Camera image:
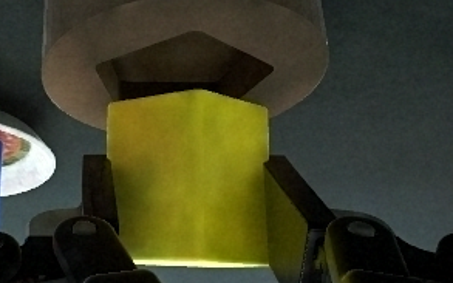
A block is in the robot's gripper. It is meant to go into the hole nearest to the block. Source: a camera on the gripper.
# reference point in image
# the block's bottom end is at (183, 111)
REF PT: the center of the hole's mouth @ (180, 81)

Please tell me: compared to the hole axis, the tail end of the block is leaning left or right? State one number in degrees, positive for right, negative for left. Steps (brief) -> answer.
Leading end at (183, 111)
30 mm back along its center line: (183, 225)
If it were straight, that would be at (189, 221)
The difference has a component of 6.1 px left
At about 4.08 px/mm, that's 6.1 / 4.08 = 1.5 mm
Its tail end leans asin(1.5 / 30) = 3° that way, so its leading end points right
Final answer: -3

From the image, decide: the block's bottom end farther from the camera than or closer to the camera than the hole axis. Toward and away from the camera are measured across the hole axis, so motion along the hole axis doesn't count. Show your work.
Leading end at (183, 111), hole at (180, 81)
Gap along the axis ≈ 7.8 mm
Pushed straight in, it lands at (182, 85)
Its miss has a component of 4.4 px farther from the camera
Scale that way ≈ 1.84 px/mm
Offset = 4.4 / 1.84 = 2.4 mm
Final answer: Farther

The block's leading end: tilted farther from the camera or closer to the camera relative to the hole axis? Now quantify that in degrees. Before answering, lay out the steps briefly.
If it were straight, the block would be seen about 63° from end-on
It's seen about 75° from end-on
Its tail end leans 75 - 63 = 12° farther from the camera, so its leading end points closer to the camera
Final answer: Closer, 12 degrees
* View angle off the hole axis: 61 degrees
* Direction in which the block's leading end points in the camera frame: [0.04, -0.98, 0.20]
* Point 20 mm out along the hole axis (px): (183, 150)
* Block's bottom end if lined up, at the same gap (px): (181, 107)
